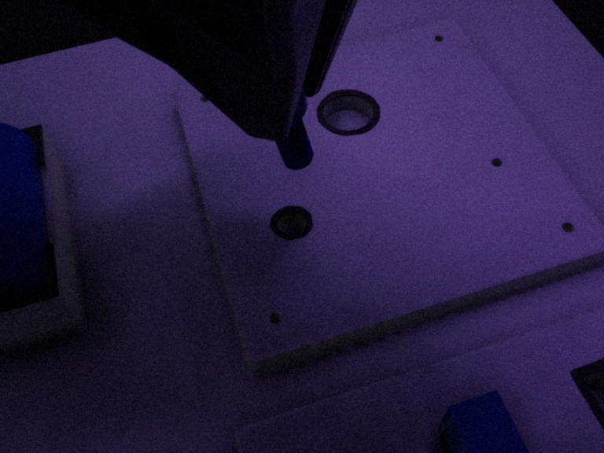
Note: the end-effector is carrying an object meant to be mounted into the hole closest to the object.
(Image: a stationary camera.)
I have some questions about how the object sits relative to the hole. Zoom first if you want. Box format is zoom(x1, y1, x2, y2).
zoom(240, 120, 390, 270)
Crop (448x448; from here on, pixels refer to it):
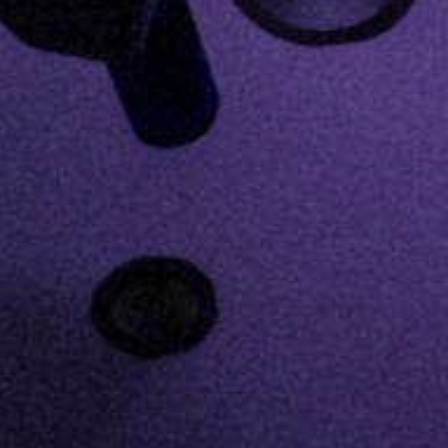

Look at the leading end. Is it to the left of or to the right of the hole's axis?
Right

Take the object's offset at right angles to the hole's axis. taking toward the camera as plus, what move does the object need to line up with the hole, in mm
+1.0 mm

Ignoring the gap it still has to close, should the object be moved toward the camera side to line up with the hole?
Yes

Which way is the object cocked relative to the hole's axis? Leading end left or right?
Right

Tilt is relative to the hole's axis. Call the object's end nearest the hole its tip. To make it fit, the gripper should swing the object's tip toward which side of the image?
Left

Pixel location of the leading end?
(175,112)

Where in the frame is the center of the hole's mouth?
(154,305)

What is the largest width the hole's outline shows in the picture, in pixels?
86 px

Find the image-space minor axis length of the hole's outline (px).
71 px

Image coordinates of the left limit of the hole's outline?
(111,310)

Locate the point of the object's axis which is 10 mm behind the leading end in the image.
(150,44)

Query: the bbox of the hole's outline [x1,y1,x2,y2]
[111, 270, 196, 342]

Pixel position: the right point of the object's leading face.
(221,103)

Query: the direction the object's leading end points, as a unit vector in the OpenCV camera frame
[0.20, 0.47, 0.86]

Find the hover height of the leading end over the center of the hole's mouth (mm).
28.7 mm

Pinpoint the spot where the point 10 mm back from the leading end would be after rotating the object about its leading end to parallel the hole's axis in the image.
(169,35)

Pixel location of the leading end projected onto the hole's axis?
(134,124)

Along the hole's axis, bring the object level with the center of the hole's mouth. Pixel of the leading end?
(190,294)

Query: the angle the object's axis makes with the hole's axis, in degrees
10°
